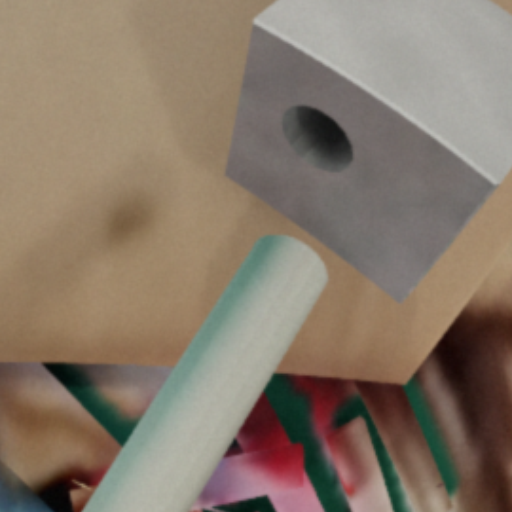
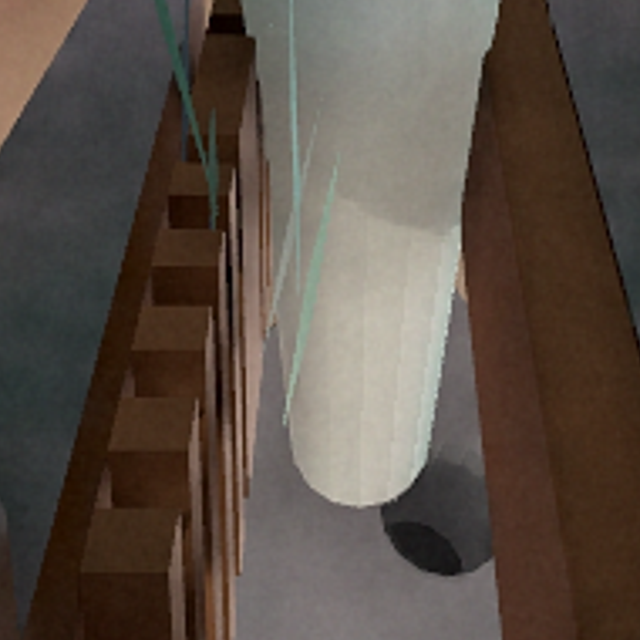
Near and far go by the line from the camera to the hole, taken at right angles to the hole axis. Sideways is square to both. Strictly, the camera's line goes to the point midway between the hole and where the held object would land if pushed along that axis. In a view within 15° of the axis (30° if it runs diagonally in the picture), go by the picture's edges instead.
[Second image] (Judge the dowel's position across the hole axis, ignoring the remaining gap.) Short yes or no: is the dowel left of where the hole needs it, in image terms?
Yes

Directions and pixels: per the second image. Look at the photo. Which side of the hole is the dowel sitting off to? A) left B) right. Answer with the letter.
A

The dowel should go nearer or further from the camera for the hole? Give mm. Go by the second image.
Further, 4 mm.

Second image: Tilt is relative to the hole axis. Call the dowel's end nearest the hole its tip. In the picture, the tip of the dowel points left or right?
right

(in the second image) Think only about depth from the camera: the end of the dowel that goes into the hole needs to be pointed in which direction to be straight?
Toward the camera
